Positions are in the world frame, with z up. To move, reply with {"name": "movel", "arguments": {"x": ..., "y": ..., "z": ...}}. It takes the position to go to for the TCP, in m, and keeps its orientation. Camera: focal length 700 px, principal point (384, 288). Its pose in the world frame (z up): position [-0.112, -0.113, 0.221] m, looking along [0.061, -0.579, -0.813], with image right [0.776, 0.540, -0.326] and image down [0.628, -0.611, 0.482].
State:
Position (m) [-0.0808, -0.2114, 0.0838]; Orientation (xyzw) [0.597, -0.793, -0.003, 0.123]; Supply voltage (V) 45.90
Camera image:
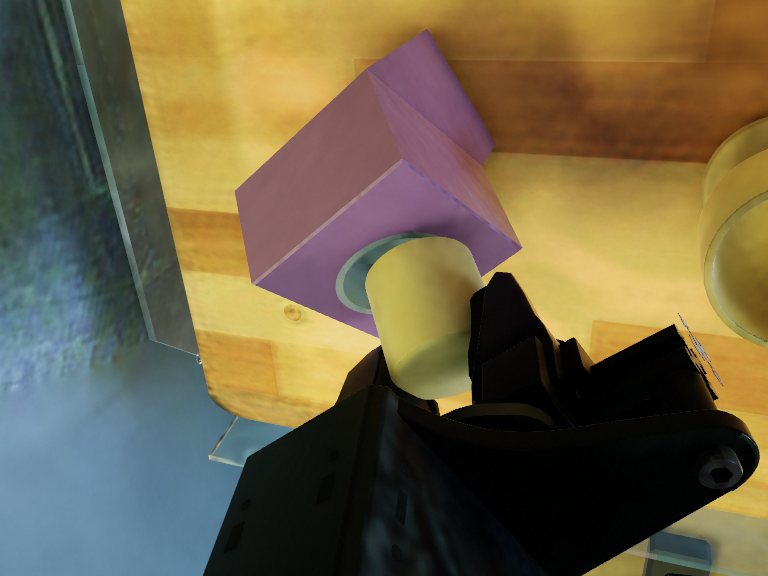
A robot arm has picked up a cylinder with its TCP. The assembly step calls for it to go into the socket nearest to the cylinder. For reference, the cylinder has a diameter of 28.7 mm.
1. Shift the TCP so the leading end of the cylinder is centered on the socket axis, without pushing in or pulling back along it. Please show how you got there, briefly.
Now at [-0.0808, -0.2114, 0.0838]
Move by [-0.0006, -0.0068, 0.0005]
x: -0.0808 - 0.0006 = -0.0814
y: -0.2114 - 0.0068 = -0.2182
z: 0.0838 + 0.0005 = 0.0843
Answer: {"name": "movel", "arguments": {"x": -0.0814, "y": -0.2182, "z": 0.0843}}
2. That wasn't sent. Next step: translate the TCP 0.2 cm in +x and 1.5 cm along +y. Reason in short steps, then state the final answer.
Now at [-0.0808, -0.2114, 0.0838]
Move by [0.0020, 0.0150, 0.0000]
x: -0.0808 + 0.0020 = -0.0788
y: -0.2114 + 0.0150 = -0.1964
z: 0.0838 + 0.0000 = 0.0838
Answer: {"name": "movel", "arguments": {"x": -0.0788, "y": -0.1964, "z": 0.0838}}
